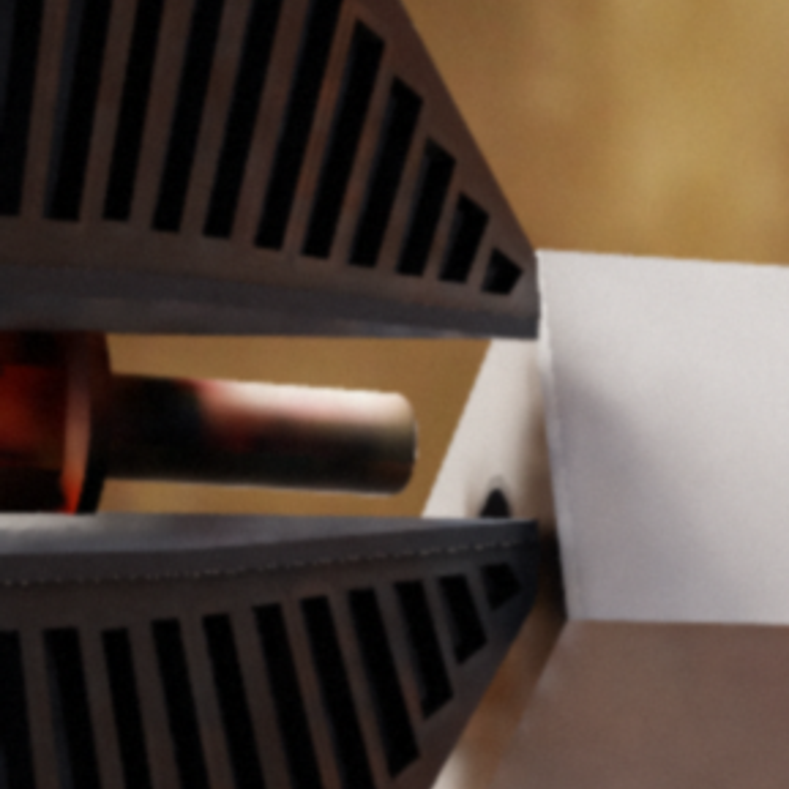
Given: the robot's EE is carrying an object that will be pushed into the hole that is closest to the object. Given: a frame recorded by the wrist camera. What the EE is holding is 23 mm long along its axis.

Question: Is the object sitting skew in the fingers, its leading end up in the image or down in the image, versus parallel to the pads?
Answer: down
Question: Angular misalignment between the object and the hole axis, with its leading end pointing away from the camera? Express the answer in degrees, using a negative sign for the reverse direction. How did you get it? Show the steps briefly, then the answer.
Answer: If it were straight, the object would be seen about 78° from end-on
It's seen about 70° from end-on
Its rear end leans 78 - 70 = 8° toward the camera, so its leading end points away from the camera
Answer: +8
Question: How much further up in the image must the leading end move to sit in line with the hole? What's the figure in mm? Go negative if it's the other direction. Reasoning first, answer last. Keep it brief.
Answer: Leading end at (403,445), hole at (491,576)
Gap along the axis ≈ 3.9 mm
Pushed straight in, it lands at (477,449)
Its miss has a component of 126.7 px up in the image
Scale that way ≈ 18.27 px/mm
Offset = 126.7 / 18.27 = 6.9 mm
Answer: -6.9
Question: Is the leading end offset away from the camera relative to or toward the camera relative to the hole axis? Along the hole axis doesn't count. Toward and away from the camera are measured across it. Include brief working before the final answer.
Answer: Leading end at (403,445), hole at (491,576)
Gap along the axis ≈ 3.9 mm
Pushed straight in, it lands at (477,449)
Its miss has a component of 19.3 px away from the camera
Scale that way ≈ 4.24 px/mm
Offset = 19.3 / 4.24 = 4.6 mm
Answer: away
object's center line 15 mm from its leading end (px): (118,433)
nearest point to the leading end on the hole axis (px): (417,574)
